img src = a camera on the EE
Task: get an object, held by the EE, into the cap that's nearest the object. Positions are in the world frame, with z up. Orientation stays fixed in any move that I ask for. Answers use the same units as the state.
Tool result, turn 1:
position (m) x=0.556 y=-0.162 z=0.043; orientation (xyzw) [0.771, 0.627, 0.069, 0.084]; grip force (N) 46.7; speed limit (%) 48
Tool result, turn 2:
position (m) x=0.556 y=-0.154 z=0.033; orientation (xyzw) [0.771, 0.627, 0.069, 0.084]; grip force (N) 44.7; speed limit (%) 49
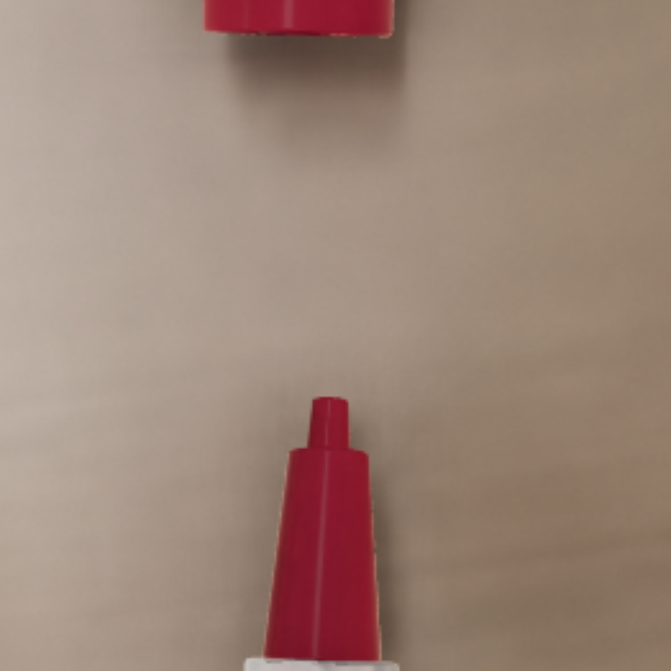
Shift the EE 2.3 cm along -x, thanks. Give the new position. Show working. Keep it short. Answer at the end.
Now at x=0.556 y=-0.154 z=0.033
Move by x=-0.023 y=0.000 z=0.000
x: 0.556 - 0.023 = 0.533
y: -0.154 + 0.000 = -0.154
z: 0.033 + 0.000 = 0.033
Final answer: x=0.533 y=-0.154 z=0.033
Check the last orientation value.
[0.771, 0.627, 0.069, 0.084]
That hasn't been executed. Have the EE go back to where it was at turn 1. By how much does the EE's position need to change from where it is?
x=0.000 y=-0.008 z=0.010
